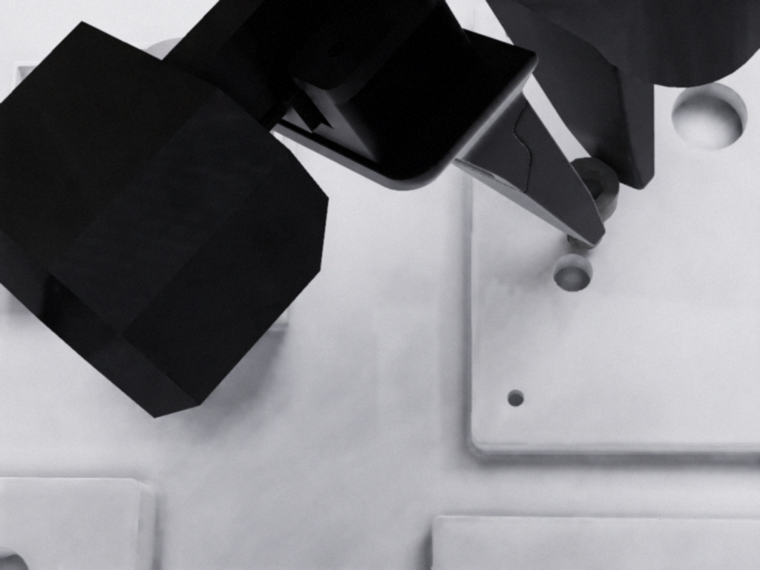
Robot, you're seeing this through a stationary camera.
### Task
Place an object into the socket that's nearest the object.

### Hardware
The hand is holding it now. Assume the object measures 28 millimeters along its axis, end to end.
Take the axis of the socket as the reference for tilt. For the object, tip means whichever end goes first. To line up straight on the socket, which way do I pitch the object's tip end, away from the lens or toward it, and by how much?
Away from the lens, 1.8°
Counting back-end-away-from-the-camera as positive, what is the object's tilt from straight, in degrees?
1.8 degrees
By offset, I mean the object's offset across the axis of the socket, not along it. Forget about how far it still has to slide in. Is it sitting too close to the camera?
No
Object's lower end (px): (584, 234)
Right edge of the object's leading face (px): (602, 235)
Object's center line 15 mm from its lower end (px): (586, 209)
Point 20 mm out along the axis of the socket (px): (575, 244)
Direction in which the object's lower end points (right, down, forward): [0.13, 0.33, 0.94]
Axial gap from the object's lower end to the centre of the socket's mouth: 0.2 cm
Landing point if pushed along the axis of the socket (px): (584, 237)
